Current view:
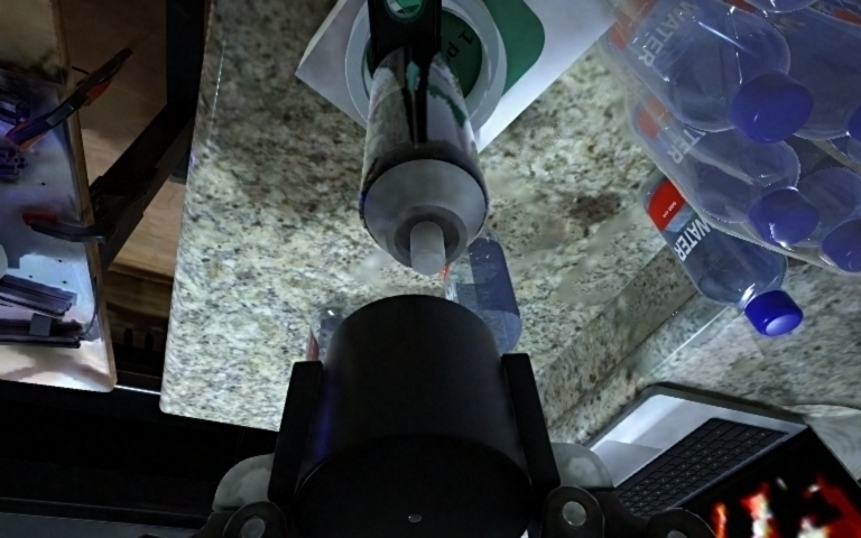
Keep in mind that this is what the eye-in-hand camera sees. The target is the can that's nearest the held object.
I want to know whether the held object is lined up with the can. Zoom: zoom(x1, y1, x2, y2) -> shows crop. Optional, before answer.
zoom(230, 140, 620, 530)
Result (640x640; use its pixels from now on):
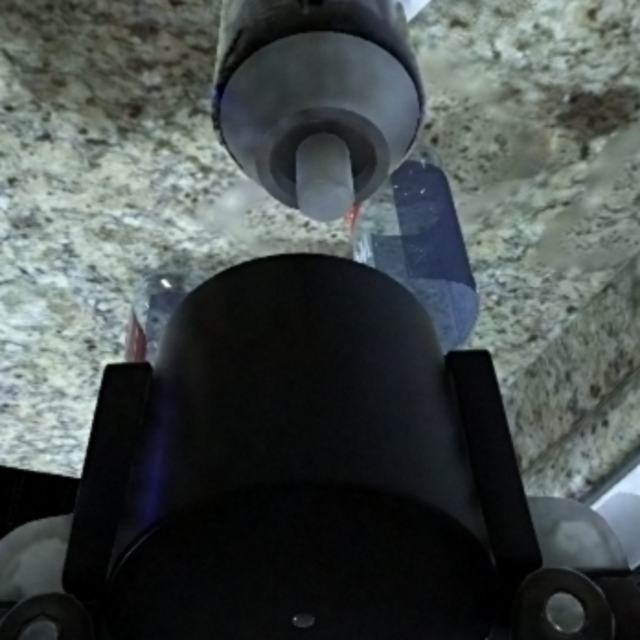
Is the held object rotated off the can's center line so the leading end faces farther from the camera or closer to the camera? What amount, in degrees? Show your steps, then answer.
Leading end at (300, 370)
30 mm back along its center line: (302, 507)
If it were straight, that would be at (305, 530)
The difference has a component of 19.4 px closer to the camera
At about 3.25 px/mm, that's 19.4 / 3.25 = 6.0 mm
Its back end leans asin(6.0 / 30) = 12° that way, so its leading end points farther from the camera
Answer: farther, 12 degrees
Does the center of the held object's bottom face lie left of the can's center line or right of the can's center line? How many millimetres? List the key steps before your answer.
Leading end at (300, 370), can at (326, 204)
Gap along the axis ≈ 36.2 mm
Pushed straight on, it lands at (296, 233)
Its miss has a component of 31.7 px left
Scale that way ≈ 4.71 px/mm
Offset = 31.7 / 4.71 = 6.7 mm
Answer: left, 6.7 mm
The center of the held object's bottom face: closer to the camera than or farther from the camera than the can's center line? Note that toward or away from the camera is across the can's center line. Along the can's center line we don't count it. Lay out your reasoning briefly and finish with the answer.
Leading end at (300, 370), can at (326, 204)
Gap along the axis ≈ 36.2 mm
Pushed straight on, it lands at (296, 233)
Its miss has a component of 27.6 px farther from the camera
Scale that way ≈ 3.49 px/mm
Offset = 27.6 / 3.49 = 7.9 mm
Answer: farther
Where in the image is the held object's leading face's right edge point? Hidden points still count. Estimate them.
(441, 362)
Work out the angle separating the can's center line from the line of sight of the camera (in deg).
41 degrees
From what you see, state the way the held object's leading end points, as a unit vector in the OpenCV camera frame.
[-0.04, -0.50, 0.86]
